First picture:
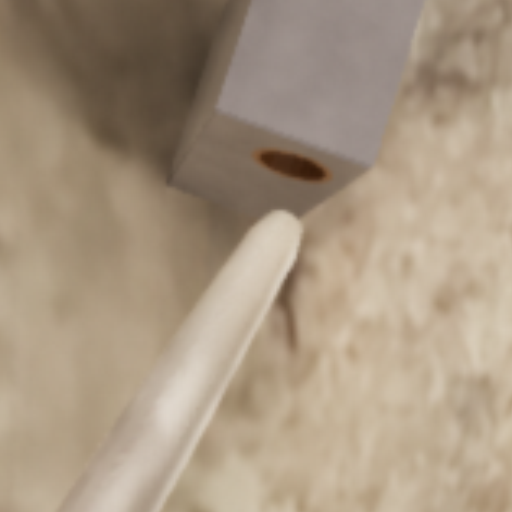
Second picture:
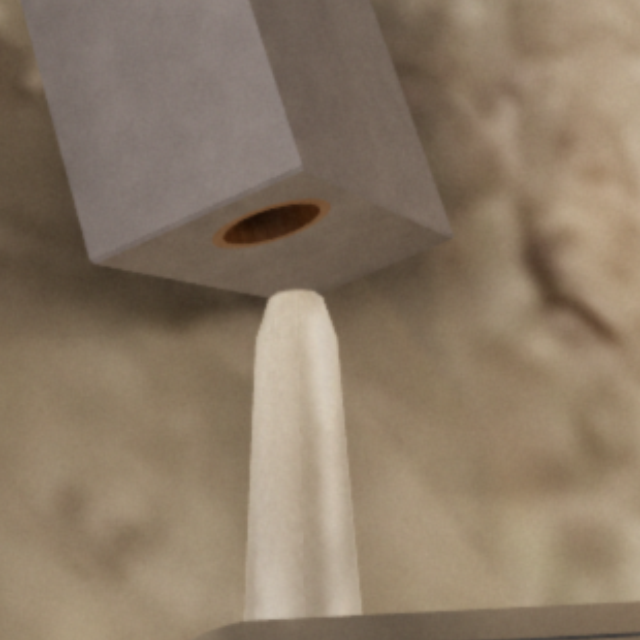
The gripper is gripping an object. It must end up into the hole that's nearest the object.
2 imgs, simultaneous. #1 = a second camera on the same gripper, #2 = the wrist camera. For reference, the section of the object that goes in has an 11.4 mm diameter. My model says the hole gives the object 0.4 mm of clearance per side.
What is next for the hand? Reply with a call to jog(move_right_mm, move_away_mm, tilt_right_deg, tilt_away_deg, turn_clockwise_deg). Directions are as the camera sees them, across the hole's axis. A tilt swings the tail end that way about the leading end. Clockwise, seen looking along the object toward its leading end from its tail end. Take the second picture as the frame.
jog(-0.2, 3.6, 16, 0, 0)
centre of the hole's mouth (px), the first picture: x=292, y=166
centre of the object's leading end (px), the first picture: x=288, y=218
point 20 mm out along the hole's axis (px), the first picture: x=258, y=271
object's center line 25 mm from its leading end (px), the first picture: x=215, y=336
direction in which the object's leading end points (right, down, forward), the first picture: [0.53, -0.82, 0.23]
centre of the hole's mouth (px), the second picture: x=272, y=224
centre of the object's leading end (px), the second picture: x=295, y=294
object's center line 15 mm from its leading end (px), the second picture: x=298, y=423
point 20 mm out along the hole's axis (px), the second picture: x=320, y=380
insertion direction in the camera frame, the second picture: [-0.32, -0.91, 0.25]
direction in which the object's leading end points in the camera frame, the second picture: [-0.05, -0.96, 0.28]
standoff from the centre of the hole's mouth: 10.1 mm
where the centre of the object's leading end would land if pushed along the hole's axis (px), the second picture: x=271, y=215
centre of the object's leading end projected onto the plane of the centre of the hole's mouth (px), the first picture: x=305, y=164
